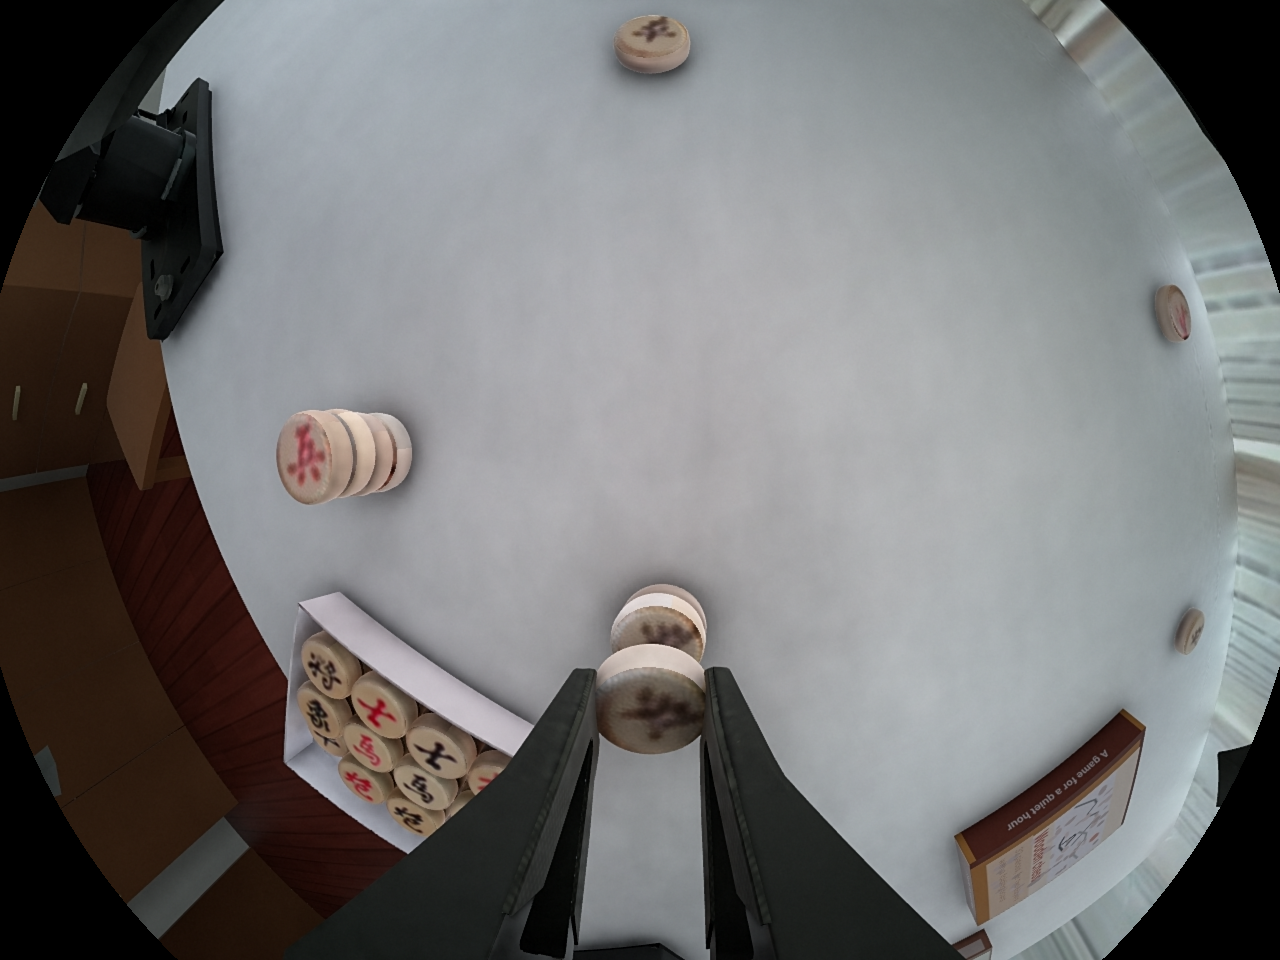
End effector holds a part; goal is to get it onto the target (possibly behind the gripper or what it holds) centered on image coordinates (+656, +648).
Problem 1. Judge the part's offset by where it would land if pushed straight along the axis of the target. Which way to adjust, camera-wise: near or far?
Far.
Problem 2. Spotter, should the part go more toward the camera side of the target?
No
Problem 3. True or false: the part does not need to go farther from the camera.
False
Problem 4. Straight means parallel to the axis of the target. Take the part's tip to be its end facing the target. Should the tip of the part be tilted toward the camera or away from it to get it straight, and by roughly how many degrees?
Away from the camera, 3°
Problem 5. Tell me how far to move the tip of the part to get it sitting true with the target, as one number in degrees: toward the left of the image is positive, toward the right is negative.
-4°
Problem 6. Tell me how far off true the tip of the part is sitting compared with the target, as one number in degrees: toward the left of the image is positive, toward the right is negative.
4°
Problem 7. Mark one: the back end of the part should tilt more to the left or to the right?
left
